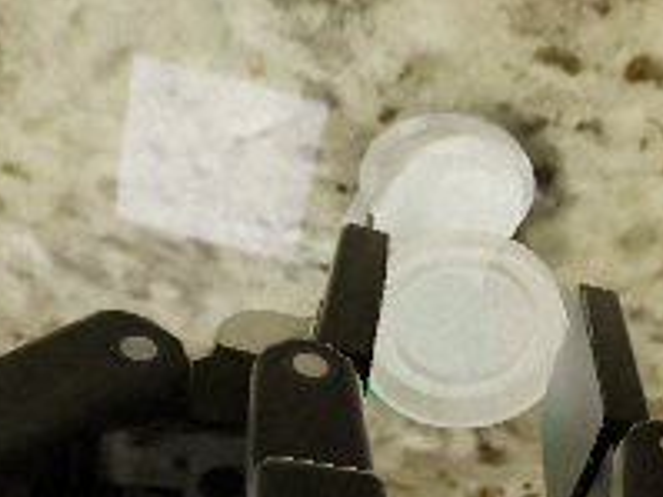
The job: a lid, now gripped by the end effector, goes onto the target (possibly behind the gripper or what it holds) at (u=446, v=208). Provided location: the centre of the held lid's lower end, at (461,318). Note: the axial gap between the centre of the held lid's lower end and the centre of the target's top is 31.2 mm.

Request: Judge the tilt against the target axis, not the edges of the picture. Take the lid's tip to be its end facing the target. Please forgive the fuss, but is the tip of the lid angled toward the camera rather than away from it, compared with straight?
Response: No
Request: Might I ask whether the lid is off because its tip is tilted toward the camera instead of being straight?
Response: No
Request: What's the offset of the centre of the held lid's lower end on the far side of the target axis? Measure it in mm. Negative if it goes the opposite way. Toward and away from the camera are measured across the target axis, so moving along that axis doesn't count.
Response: -1.0
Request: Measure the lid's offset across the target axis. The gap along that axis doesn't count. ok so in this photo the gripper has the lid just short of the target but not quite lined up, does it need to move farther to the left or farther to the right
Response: farther to the left
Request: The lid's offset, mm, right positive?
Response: 2.8 mm
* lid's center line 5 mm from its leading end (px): (461,335)
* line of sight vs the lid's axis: 31 deg
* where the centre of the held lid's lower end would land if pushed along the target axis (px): (462,204)
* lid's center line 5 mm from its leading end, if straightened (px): (461,339)
